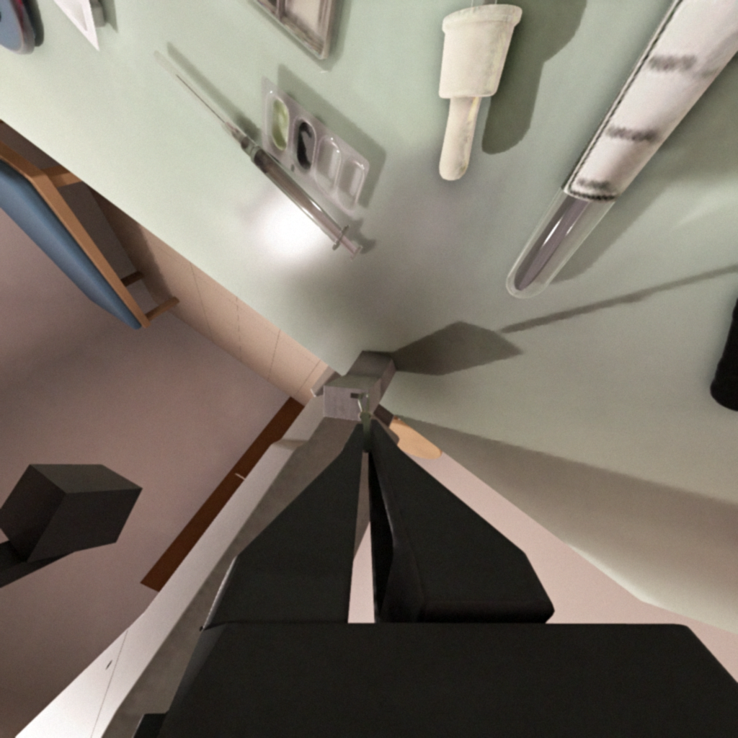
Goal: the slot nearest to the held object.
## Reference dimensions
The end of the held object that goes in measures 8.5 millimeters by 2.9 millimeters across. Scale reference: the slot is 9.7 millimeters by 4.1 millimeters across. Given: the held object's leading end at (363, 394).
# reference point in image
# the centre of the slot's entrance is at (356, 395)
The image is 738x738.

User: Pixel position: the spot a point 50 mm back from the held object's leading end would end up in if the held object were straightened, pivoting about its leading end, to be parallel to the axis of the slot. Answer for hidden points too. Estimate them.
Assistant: (341, 416)
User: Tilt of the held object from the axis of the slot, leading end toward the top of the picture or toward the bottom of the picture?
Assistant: up
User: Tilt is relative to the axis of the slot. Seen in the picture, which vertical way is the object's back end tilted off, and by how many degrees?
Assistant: Down, 2°
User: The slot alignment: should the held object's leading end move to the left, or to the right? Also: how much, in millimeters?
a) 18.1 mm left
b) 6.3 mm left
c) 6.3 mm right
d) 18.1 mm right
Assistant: b
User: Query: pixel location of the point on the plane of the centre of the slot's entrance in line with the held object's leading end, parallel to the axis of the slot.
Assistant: (364, 393)
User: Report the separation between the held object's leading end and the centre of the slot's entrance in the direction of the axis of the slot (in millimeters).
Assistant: 1.9 mm
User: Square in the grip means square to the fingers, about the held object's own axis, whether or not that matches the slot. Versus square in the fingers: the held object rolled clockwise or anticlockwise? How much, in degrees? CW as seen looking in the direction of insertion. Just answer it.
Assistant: anticlockwise, 8°
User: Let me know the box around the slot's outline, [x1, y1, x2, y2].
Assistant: [350, 392, 362, 399]
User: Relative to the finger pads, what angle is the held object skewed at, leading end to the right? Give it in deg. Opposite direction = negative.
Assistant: 0
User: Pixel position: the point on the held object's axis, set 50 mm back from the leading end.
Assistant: (365, 420)
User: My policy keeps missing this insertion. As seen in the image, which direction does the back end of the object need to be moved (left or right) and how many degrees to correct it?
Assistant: Left, 15 degrees
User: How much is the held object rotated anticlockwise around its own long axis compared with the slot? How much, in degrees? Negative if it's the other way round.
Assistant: 6
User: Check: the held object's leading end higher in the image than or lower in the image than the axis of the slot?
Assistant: higher
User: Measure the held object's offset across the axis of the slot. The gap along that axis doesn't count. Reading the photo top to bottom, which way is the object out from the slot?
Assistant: Toward the top
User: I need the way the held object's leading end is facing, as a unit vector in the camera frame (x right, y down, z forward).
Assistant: [-0.04, -0.18, 0.98]
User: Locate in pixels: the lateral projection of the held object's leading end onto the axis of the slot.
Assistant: (355, 396)
